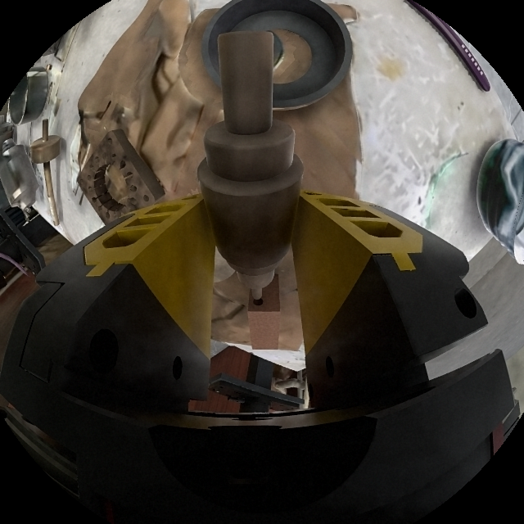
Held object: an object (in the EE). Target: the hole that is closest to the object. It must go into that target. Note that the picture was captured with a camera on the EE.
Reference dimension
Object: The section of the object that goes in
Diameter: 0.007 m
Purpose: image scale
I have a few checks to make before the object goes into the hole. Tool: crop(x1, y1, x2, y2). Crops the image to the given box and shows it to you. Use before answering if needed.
crop(210, 250, 310, 350)
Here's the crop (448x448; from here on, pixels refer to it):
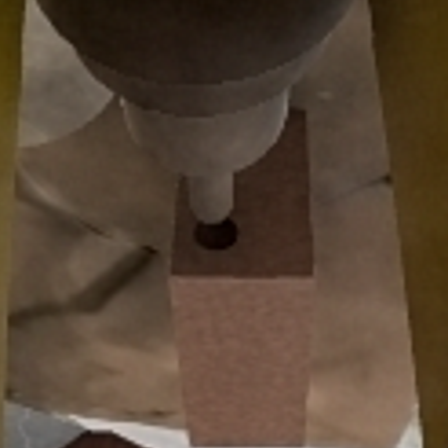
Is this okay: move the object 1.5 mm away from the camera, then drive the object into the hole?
Not yet. That move goes the wrong way. Swing the object's back end 20° away from the camera, pivoting on its leading end. Shift the object 1.5 mm toward the camera. Then guide it straight in.
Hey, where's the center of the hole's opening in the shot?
(216, 233)
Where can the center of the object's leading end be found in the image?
(211, 204)
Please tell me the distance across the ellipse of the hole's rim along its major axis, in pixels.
46 px
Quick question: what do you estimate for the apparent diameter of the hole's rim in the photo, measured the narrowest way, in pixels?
34 px
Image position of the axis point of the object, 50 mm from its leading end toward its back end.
(201, 28)
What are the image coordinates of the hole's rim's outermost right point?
(239, 231)
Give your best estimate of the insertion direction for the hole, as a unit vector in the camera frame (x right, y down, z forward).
[0.02, 0.80, 0.60]
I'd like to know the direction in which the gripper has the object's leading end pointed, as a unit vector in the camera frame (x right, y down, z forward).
[0.00, 0.55, 0.84]
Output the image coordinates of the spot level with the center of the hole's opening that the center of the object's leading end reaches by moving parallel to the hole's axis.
(212, 226)
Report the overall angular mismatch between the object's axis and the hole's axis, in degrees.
20°
